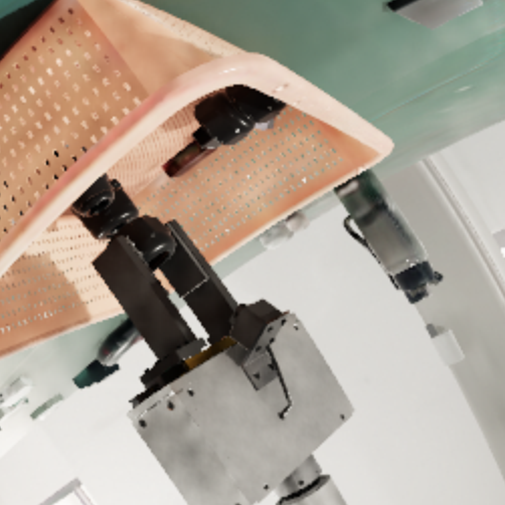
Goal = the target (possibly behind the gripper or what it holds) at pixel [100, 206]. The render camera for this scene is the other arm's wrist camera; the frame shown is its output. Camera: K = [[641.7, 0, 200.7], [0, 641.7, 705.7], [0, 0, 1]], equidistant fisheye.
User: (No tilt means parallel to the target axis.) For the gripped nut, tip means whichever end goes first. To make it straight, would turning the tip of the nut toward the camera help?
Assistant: Yes
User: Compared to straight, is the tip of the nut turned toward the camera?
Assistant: No
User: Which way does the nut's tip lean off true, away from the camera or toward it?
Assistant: Away
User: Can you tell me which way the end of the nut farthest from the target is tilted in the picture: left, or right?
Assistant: Right
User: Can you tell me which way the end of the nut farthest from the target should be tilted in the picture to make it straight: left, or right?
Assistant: Left
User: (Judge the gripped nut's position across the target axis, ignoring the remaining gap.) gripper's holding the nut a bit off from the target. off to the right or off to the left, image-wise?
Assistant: to the right
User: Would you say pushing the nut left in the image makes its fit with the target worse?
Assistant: No
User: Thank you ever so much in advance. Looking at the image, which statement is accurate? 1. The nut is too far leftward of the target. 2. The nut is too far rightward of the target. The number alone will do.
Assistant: 2
